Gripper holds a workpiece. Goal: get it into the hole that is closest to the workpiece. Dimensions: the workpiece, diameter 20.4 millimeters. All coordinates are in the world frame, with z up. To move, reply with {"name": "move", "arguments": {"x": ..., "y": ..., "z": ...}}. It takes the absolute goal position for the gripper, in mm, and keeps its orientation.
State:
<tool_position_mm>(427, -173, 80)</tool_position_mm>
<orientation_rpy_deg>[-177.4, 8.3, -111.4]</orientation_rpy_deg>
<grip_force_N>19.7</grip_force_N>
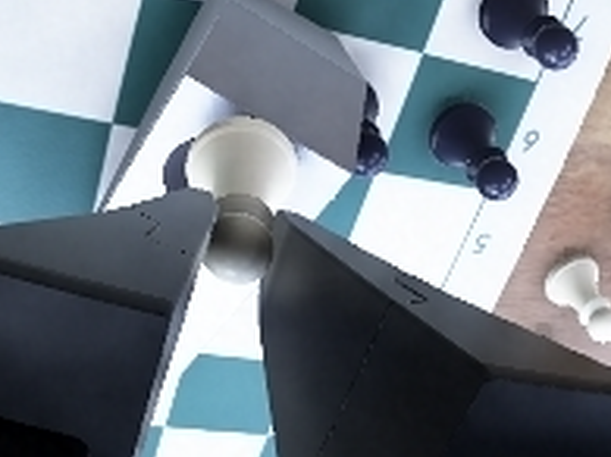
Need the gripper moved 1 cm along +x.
{"name": "move", "arguments": {"x": 437, "y": -173, "z": 80}}
